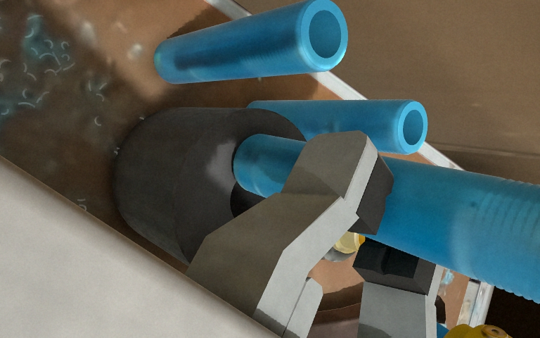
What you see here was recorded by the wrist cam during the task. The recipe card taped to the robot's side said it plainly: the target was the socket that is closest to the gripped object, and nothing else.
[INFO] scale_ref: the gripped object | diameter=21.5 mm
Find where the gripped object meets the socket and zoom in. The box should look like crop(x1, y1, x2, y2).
crop(180, 0, 480, 300)
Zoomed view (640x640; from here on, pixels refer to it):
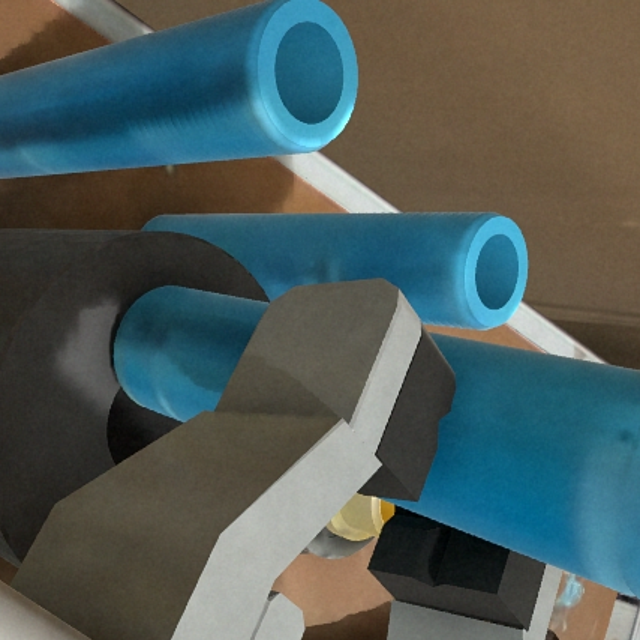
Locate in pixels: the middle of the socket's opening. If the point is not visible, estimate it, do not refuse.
[160, 423]
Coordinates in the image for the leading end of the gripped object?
[165, 348]
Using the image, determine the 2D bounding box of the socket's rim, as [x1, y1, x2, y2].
[107, 360, 208, 485]
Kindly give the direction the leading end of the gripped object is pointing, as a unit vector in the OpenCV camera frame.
[-0.59, -0.17, 0.79]
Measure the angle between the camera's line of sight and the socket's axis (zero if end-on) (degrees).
38 degrees
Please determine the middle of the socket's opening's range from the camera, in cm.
15.7 cm
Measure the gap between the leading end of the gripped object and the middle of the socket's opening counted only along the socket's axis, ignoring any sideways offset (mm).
3 mm
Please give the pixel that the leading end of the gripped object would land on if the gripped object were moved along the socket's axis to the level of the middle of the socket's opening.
[156, 346]
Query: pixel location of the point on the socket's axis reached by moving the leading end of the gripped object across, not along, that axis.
[169, 426]
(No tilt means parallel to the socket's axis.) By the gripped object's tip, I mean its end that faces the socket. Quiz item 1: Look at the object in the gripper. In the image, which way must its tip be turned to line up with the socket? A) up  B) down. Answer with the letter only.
B
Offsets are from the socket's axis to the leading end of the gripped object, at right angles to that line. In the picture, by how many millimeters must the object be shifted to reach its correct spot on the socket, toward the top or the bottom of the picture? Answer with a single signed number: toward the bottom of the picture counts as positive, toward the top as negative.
+13 mm
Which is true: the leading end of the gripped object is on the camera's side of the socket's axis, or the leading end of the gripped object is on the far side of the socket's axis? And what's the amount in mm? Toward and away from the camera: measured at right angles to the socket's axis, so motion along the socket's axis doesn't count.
camera's side, 5 mm
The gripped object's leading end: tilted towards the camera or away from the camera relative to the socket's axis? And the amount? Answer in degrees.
away, 1 degree
